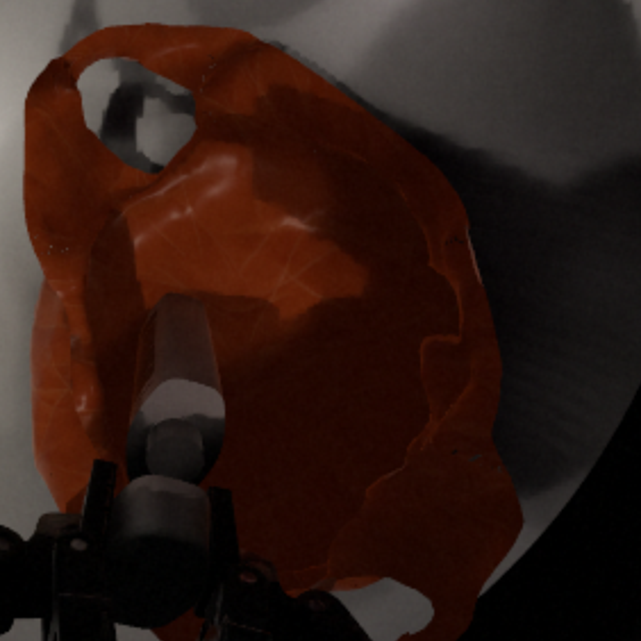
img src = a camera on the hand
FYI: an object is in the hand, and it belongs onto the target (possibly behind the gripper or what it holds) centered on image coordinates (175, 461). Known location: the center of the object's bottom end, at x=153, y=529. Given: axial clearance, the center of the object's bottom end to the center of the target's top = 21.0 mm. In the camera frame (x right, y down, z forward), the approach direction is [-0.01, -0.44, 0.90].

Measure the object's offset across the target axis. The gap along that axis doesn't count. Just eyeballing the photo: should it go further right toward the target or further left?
It should go further right.

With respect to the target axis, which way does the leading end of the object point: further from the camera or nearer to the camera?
nearer

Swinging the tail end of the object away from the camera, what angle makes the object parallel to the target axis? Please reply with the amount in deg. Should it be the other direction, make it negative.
-12

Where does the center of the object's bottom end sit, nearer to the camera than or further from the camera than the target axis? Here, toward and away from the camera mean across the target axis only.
further

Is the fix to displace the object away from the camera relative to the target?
No

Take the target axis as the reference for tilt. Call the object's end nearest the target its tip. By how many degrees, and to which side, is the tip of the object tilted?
3° to the right

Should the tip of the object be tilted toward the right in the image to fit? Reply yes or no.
no

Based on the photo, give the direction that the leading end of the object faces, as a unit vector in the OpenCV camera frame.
[0.05, -0.62, 0.79]

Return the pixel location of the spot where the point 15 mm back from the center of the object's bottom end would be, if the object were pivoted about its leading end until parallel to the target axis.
x=152, y=562

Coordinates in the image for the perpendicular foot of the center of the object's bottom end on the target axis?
x=176, y=499

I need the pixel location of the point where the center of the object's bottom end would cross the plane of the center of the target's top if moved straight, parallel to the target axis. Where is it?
x=154, y=489
